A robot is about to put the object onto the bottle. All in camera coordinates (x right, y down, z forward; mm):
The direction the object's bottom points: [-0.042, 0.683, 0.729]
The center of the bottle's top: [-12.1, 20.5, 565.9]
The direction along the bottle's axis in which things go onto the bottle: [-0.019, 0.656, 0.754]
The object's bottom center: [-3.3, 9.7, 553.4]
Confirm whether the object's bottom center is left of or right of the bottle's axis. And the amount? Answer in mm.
8.4 mm right
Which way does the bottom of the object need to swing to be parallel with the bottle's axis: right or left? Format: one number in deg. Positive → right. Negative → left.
+1
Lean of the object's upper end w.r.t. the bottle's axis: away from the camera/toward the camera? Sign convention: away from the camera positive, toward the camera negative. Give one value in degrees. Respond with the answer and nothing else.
+2
